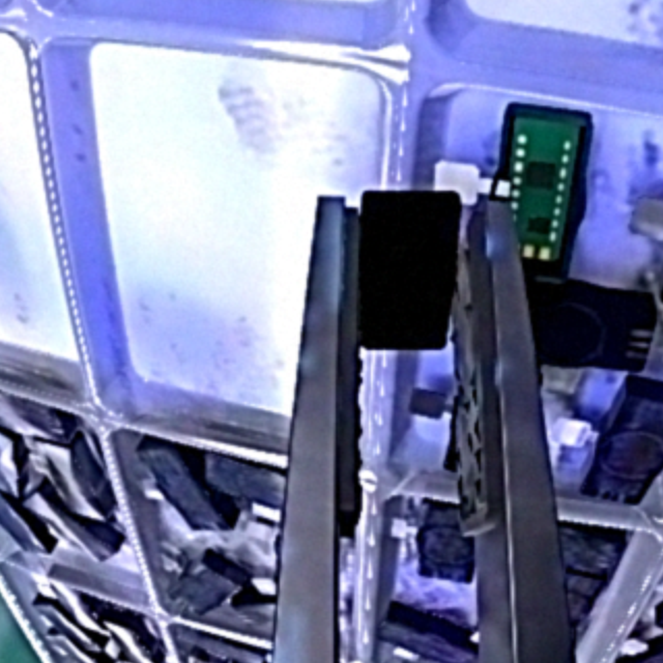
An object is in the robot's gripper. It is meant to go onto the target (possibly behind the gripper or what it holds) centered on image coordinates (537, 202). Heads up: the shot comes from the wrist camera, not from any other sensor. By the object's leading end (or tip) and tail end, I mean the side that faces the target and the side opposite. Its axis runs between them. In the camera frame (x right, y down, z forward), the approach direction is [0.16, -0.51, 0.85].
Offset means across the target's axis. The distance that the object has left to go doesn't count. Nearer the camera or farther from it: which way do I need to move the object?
Nearer the camera.

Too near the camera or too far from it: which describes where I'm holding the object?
Too far from it.

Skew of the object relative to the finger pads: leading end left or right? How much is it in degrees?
Hard to tell from this view: probably between 11 degrees left and 18 degrees right. I'd look again from closer, or from another side.

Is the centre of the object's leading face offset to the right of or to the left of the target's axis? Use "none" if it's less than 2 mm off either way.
Left

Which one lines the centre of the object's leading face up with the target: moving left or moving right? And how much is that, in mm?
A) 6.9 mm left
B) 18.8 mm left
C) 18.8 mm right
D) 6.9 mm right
C

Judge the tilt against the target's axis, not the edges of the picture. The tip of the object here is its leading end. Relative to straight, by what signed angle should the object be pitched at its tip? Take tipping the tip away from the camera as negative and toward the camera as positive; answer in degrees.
-6°

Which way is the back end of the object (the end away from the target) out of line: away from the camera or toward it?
Away from the camera

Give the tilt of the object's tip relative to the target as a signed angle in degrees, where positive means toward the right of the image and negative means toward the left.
-14°

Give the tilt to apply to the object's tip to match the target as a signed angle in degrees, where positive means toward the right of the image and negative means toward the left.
+14°
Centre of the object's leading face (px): (406, 272)
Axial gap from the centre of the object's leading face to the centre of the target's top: 17.1 mm
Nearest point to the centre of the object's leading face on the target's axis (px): (532, 255)
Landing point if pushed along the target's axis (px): (424, 219)
